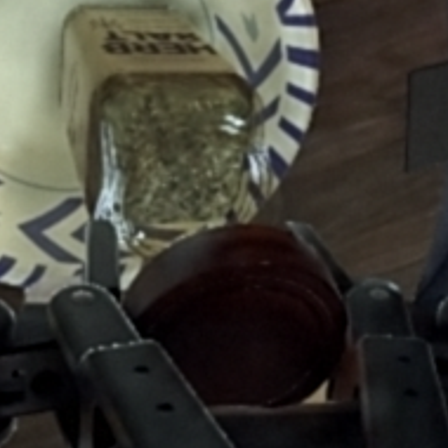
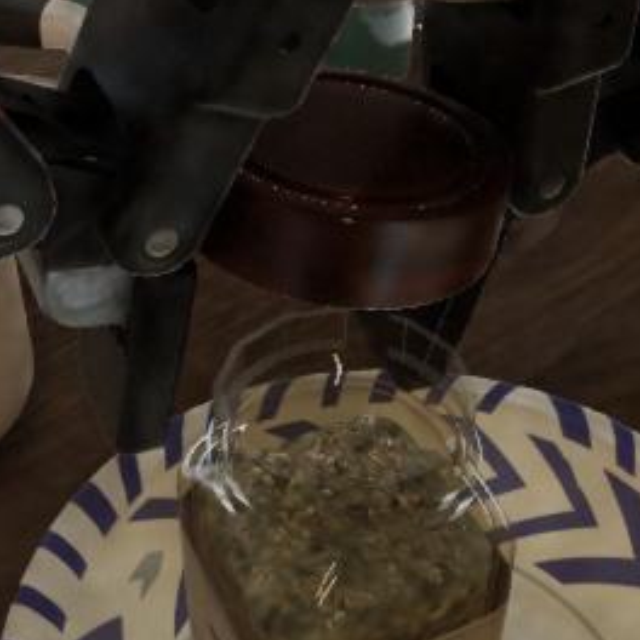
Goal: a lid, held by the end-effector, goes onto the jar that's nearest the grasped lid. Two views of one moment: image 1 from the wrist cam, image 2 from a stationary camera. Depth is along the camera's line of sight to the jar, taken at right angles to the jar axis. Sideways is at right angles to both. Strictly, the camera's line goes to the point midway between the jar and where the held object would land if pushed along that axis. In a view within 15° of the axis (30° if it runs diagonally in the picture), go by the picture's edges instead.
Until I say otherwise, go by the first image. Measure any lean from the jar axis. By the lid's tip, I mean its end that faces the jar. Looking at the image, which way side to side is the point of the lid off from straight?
Right
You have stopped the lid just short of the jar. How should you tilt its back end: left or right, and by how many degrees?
Right, 8°
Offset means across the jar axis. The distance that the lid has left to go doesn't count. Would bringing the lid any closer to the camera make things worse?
No
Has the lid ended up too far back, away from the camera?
Yes
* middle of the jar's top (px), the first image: (205, 217)
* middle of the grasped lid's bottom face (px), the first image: (228, 312)
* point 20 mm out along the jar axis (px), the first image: (234, 269)
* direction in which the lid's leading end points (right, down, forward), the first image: [-0.02, -0.42, 0.91]
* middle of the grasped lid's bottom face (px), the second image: (334, 217)
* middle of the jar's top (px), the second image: (344, 389)
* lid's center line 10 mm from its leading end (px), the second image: (346, 150)
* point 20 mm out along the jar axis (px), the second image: (349, 277)
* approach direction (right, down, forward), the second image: [0.00, 0.78, 0.63]
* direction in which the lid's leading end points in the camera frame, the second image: [-0.12, 0.82, 0.56]
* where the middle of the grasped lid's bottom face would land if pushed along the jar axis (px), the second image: (331, 354)
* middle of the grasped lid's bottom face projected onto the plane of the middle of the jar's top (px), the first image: (194, 245)
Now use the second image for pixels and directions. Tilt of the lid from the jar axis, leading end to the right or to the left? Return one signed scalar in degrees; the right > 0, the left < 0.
-7
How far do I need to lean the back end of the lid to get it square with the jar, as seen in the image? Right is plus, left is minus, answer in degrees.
-7°
